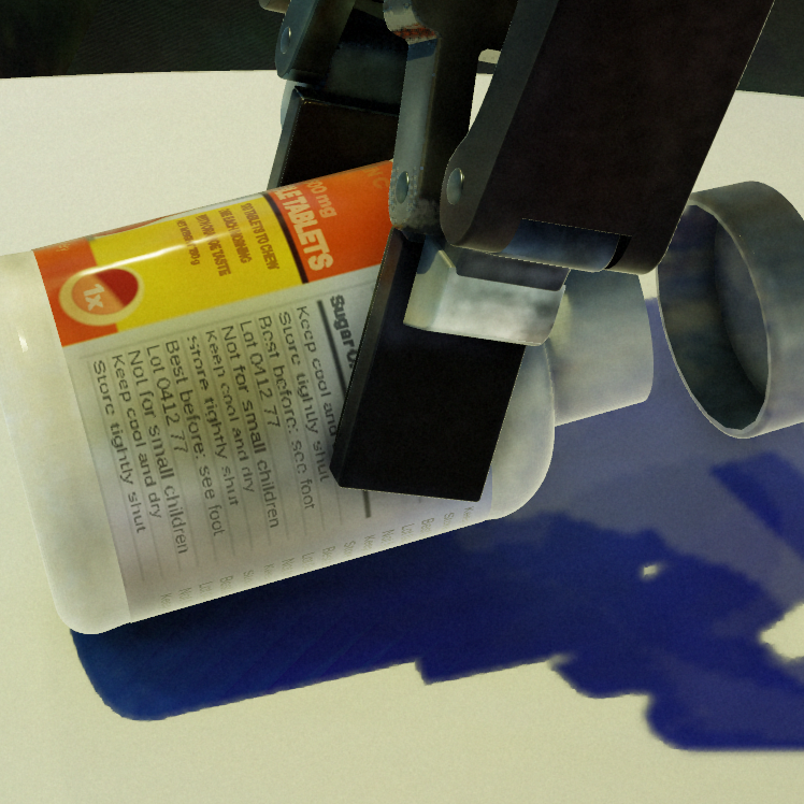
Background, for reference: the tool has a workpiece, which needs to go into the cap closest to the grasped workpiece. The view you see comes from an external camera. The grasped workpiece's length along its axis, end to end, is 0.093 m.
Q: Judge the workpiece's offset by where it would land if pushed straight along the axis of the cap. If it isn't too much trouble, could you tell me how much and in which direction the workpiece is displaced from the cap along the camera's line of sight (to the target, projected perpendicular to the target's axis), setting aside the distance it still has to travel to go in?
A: 6.2 mm toward the camera
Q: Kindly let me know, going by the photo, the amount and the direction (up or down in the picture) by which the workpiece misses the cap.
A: Up, 7.5 mm
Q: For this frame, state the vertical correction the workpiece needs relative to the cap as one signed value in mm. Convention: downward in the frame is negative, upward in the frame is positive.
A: -7.5 mm
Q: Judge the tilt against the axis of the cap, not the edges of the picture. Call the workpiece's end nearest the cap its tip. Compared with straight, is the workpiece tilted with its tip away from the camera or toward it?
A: It's tilted with its tip toward the camera.
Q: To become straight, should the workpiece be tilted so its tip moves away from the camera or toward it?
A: It should be tilted so its tip moves away from the camera.
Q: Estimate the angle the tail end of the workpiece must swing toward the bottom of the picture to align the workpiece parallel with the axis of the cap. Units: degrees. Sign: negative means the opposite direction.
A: -1
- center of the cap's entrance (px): (710, 317)
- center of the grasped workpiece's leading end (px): (611, 292)
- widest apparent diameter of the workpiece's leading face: 225 px
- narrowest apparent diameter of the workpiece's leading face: 58 px
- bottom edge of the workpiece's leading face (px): (641, 402)
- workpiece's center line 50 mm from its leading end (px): (298, 376)
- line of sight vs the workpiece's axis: 75 degrees
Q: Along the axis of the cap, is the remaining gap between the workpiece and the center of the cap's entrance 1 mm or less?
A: no
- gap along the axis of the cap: 18.1 mm
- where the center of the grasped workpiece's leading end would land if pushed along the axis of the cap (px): (715, 267)
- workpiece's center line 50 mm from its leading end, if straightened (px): (304, 368)
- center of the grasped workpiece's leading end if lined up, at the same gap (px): (608, 343)
